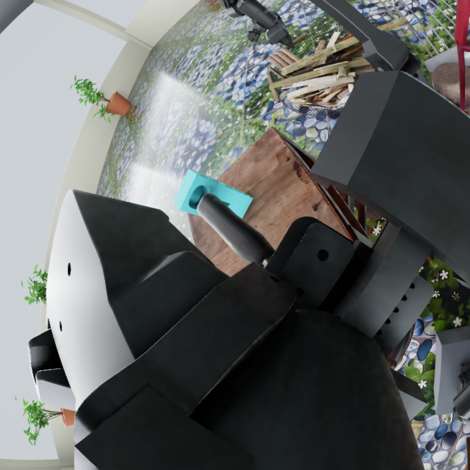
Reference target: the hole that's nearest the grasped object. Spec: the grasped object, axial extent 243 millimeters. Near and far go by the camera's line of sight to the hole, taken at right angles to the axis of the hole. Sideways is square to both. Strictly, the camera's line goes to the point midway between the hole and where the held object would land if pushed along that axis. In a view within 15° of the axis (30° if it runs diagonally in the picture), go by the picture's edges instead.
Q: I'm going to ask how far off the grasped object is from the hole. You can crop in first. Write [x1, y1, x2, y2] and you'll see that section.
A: [170, 160, 270, 260]
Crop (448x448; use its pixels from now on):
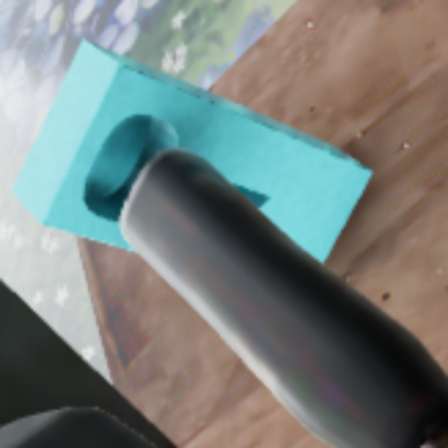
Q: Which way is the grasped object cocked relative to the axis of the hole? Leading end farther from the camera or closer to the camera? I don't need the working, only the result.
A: Farther
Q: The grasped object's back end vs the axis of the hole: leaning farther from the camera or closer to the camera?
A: Closer
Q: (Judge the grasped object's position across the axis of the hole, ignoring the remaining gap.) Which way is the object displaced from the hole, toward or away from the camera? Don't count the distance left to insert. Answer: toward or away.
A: away
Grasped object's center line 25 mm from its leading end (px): (201, 233)
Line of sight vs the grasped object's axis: 29.8°
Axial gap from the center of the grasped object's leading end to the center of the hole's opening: 14.1 mm
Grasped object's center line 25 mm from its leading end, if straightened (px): (212, 238)
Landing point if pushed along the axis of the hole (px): (140, 177)
